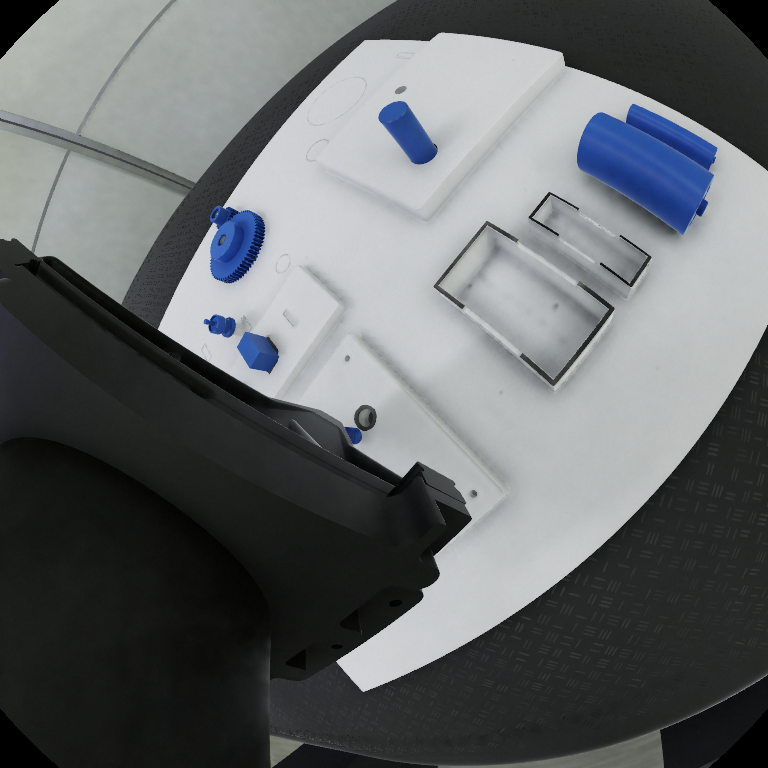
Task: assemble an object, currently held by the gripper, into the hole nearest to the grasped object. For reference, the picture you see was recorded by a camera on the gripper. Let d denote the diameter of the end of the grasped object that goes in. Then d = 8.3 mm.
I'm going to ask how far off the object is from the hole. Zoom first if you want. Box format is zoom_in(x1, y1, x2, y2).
zoom_in(320, 390, 420, 490)
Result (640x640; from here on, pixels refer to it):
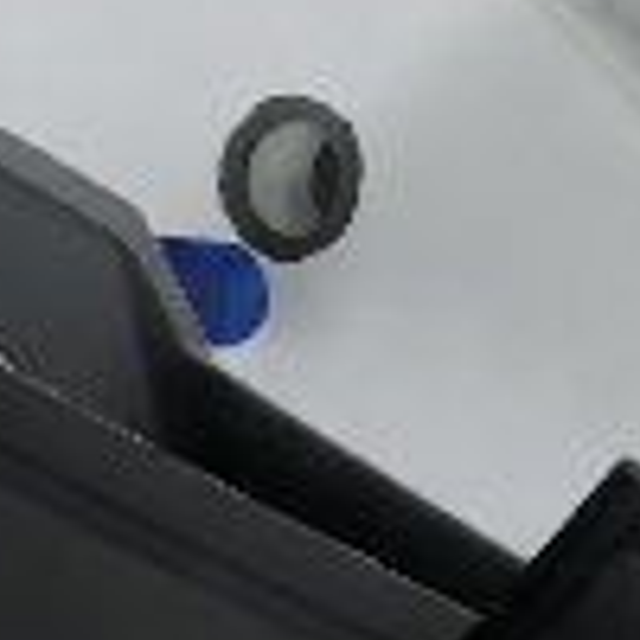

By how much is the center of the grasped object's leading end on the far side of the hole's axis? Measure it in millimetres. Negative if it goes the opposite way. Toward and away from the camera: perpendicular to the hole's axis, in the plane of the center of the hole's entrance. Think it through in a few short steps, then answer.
Leading end at (223, 295), hole at (289, 178)
Gap along the axis ≈ 3.1 mm
Pushed straight in, it lands at (246, 294)
Its miss has a component of 45.3 px farther from the camera
Scale that way ≈ 11.04 px/mm
Offset = 45.3 / 11.04 = 4.1 mm
So: 4.1

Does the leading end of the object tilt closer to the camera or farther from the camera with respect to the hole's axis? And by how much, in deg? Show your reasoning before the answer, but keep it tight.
If it were straight, the object would be seen about 34° from end-on
It's seen about 33° from end-on
Its rear end leans 34 - 33 = 1° closer to the camera, so its leading end points farther from the camera
So: 1° farther

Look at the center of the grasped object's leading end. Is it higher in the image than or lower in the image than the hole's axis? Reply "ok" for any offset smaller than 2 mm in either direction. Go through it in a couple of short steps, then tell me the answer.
Leading end at (223, 295), hole at (289, 178)
Gap along the axis ≈ 3.1 mm
Pushed straight in, it lands at (246, 294)
Its miss has a component of 115.5 px down in the image
Scale that way ≈ 13.15 px/mm
Offset = 115.5 / 13.15 = 8.8 mm
So: Lower
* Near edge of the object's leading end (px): (269, 295)
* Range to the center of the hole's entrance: 16.8 cm
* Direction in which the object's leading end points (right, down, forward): [0.47, 0.15, 0.87]
